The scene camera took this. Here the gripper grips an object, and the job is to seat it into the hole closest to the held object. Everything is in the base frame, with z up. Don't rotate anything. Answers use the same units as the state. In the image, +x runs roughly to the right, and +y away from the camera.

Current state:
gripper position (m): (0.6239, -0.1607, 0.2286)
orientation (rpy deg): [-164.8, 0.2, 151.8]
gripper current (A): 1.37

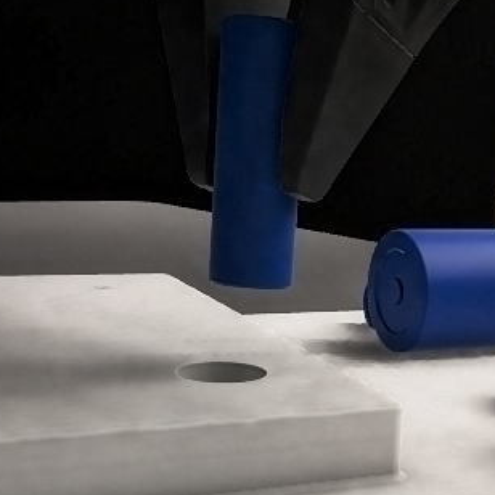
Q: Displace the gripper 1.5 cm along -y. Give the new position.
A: (0.6239, -0.1757, 0.2286)
